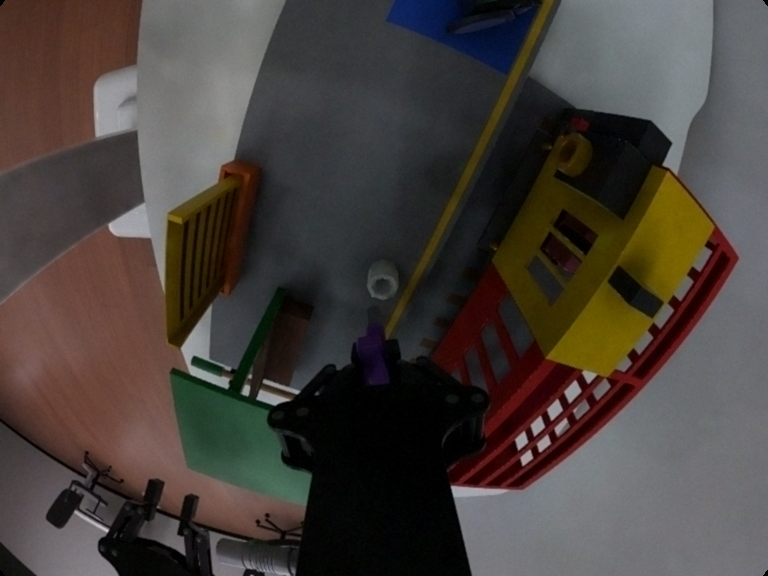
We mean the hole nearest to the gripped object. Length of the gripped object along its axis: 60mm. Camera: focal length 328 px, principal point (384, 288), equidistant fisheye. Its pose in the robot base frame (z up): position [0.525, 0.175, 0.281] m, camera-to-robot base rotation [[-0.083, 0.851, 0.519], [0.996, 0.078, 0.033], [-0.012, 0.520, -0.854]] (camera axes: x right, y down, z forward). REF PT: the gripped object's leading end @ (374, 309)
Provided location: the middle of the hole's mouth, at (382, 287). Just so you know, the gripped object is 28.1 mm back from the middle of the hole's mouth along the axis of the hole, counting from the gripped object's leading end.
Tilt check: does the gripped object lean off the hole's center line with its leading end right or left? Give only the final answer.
left
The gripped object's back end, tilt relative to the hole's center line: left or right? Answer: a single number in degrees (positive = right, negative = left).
3
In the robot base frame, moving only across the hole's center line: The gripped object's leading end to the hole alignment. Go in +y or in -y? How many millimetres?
5.3 mm +y
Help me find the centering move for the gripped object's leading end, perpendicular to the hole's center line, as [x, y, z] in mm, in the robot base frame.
[-1.1, 5.3, 0.0]
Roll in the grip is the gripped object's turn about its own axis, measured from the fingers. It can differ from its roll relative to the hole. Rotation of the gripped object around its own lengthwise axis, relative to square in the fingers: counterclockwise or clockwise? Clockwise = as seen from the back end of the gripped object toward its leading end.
counterclockwise
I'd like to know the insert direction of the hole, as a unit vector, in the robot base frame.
[0.00, 0.00, -1.00]
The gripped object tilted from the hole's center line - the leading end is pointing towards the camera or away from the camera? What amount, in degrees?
1° away
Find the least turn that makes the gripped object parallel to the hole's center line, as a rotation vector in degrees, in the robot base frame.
[3, 1, 0]
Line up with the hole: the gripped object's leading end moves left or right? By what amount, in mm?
5.3 mm right
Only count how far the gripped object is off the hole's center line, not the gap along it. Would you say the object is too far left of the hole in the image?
Yes
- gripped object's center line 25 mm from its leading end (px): (375, 331)
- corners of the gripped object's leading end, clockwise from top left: (368, 306), (377, 303), (380, 311), (370, 314)
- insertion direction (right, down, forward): [0.01, -0.52, 0.85]
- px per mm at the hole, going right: 1.3
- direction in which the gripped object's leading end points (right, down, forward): [-0.05, -0.50, 0.86]
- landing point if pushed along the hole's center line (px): (375, 287)
